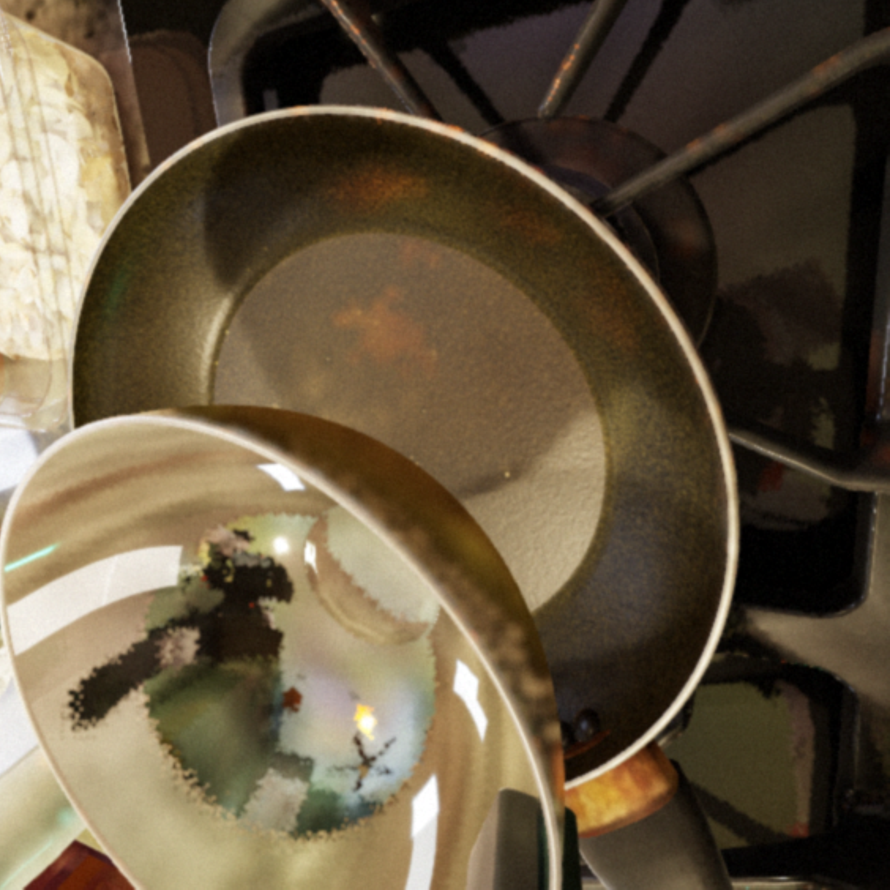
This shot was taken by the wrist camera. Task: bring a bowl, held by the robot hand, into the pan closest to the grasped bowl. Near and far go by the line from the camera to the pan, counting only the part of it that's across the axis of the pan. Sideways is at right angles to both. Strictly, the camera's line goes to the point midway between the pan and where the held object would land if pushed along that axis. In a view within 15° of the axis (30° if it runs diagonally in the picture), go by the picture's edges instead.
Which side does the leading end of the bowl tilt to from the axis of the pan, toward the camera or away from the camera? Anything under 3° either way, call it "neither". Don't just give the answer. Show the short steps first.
Leading end at (369, 574)
50 mm back along its center line: (247, 708)
If it were straight, that would be at (251, 709)
The difference has a component of 2.6 px away from the camera
At about 3.25 px/mm, that's 2.6 / 3.25 = 0.8 mm
Its rear end leans asin(0.8 / 50) = 1° that way, so its leading end points toward the camera
Final answer: neither
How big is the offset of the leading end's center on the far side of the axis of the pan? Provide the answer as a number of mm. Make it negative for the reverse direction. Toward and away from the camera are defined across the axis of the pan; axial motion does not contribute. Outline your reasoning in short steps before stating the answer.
Leading end at (369, 574), pan at (327, 496)
Gap along the axis ≈ 10.2 mm
Pushed straight in, it lands at (386, 555)
Its miss has a component of 3.7 px toward the camera
Scale that way ≈ 2.81 px/mm
Offset = 3.7 / 2.81 = 1.3 mm
Final answer: -1.3
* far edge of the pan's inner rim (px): (177, 652)
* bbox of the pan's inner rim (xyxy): [77, 116, 728, 801]
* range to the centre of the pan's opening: 17.9 cm
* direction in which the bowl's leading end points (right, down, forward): [0.45, -0.25, 0.86]
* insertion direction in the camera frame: [0.43, -0.26, 0.87]
